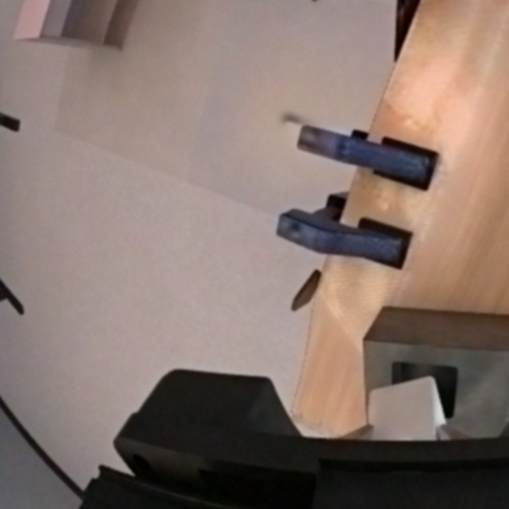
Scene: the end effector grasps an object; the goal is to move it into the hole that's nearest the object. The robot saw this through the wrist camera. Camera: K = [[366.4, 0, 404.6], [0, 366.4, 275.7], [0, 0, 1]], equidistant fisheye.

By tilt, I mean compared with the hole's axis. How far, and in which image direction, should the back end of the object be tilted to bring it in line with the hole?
7° to the left
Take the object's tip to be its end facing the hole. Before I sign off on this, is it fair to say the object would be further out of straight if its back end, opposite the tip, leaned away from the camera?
No
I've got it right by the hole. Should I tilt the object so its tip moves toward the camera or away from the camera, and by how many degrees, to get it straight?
Tip toward the camera, 14°
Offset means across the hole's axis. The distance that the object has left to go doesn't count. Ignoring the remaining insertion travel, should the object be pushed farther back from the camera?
No.
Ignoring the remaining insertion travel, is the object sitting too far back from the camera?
Yes.
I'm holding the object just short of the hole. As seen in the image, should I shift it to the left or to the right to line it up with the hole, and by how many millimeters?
To the right, 5.3 mm
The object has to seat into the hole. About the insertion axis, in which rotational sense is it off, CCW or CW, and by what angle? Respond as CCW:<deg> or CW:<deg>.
CCW:17
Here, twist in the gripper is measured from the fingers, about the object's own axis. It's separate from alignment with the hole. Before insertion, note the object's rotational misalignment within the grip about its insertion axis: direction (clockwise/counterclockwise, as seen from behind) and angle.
Counterclockwise, 14°
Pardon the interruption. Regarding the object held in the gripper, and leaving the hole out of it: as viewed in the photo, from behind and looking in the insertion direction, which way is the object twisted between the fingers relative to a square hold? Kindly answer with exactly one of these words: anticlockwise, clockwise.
anticlockwise
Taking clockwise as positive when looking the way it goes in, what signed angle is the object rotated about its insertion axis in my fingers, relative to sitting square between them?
-14°
